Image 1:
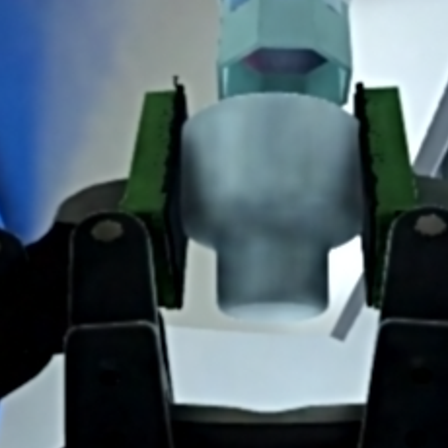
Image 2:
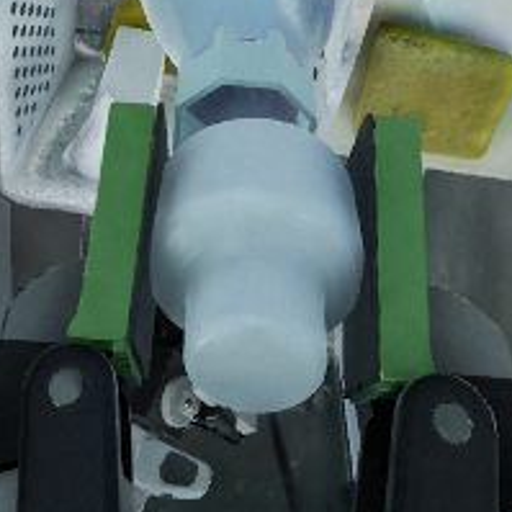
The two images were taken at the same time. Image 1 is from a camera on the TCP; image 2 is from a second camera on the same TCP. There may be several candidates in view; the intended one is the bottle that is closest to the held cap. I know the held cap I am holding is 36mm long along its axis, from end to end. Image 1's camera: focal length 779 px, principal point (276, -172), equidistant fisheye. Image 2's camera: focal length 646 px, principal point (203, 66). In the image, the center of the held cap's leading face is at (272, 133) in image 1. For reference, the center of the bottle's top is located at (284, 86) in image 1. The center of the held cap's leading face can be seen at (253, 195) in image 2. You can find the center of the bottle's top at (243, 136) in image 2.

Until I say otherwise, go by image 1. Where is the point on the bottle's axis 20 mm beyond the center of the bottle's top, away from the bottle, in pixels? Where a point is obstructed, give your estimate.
(283, 167)
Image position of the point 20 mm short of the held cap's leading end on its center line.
(272, 229)
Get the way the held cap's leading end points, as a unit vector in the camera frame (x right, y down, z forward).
[-0.01, -0.66, 0.75]
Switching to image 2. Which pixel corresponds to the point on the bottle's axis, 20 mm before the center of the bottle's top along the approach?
(242, 216)
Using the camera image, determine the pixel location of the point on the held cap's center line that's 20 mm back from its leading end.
(254, 279)
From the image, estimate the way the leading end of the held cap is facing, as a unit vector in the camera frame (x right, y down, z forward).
[0.06, -0.46, 0.88]
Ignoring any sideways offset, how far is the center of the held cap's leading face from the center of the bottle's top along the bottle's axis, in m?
0.0133 m
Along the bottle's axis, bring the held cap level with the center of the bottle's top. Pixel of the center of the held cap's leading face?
(253, 145)
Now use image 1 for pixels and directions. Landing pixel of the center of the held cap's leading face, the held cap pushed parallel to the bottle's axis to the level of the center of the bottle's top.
(273, 80)
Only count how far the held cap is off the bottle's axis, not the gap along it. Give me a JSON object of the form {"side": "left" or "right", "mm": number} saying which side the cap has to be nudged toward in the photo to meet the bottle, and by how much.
{"side": "right", "mm": 2.1}
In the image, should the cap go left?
No
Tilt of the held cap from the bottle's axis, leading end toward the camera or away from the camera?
toward
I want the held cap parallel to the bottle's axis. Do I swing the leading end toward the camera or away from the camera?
away
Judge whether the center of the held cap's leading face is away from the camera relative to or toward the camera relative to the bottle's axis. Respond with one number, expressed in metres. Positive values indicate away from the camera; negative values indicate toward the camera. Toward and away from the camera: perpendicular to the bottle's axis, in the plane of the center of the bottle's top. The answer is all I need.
-0.0020
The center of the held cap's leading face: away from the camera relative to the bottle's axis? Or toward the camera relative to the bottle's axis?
toward
